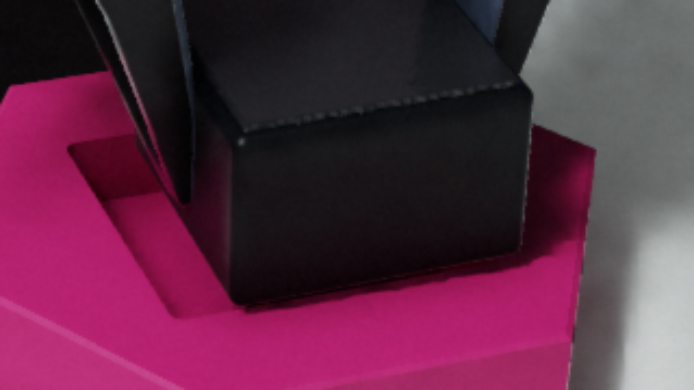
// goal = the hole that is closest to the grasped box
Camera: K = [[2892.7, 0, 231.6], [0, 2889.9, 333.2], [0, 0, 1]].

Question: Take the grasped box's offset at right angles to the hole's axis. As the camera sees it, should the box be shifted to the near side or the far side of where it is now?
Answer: the far side
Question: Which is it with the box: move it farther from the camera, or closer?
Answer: Move it farther from the camera, 2 mm.
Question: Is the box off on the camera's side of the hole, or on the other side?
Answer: the camera's side
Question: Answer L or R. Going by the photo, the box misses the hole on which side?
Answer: R
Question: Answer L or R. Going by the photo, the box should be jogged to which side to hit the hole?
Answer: L
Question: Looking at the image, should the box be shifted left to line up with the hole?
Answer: Yes
